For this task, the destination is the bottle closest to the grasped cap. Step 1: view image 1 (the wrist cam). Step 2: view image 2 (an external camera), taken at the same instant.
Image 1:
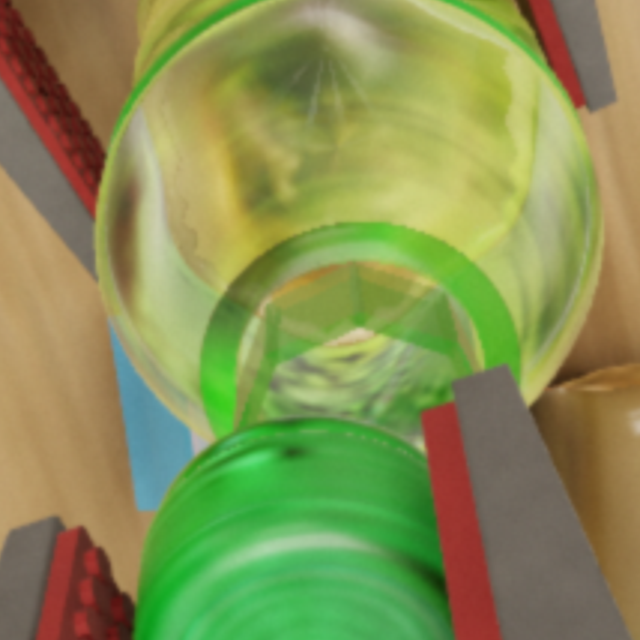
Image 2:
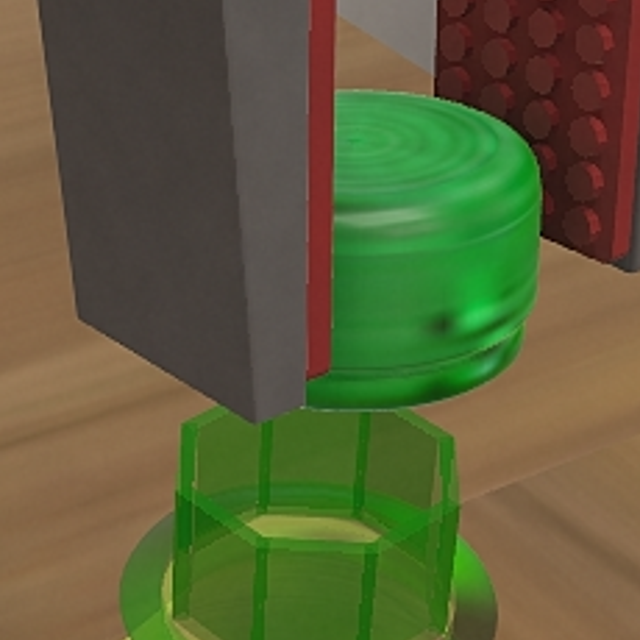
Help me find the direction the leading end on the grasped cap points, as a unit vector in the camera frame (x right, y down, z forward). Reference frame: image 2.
[0.02, 0.90, 0.43]
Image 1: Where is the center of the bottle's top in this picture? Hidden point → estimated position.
x=365, y=437
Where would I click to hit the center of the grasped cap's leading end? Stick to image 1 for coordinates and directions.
x=310, y=544
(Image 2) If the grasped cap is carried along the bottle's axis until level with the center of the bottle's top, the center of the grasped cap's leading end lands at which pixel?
x=348, y=406
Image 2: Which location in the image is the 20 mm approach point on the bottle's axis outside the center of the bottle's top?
x=333, y=252
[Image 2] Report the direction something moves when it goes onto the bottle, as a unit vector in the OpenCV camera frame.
[-0.04, 0.84, 0.54]
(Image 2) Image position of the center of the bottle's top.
x=317, y=463
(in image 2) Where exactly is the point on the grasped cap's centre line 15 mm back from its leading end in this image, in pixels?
x=354, y=166
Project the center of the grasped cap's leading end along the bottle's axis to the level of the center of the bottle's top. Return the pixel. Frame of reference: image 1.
x=309, y=505
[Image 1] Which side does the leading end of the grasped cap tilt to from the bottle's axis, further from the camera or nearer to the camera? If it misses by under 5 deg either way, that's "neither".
nearer
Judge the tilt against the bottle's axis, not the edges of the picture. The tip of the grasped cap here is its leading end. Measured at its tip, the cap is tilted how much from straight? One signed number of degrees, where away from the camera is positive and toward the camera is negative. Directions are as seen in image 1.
-8°
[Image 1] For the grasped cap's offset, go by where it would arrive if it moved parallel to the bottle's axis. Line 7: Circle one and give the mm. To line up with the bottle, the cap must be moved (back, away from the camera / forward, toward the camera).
Forward, toward the camera, 6.8 mm
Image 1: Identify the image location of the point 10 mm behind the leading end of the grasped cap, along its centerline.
x=313, y=618
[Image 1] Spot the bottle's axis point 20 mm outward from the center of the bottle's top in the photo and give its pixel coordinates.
x=376, y=547
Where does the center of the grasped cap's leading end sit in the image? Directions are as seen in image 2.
x=354, y=334
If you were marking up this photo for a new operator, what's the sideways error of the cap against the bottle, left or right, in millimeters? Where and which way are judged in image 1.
Left, 5.6 mm
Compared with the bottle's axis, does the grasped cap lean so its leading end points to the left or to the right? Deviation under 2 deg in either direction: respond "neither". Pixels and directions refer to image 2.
right
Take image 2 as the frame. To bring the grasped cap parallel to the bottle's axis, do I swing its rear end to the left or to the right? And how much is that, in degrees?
right, 4 deg
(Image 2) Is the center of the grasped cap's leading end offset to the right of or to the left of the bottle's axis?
right
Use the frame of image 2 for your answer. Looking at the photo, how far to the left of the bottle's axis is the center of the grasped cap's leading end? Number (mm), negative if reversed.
-2.2
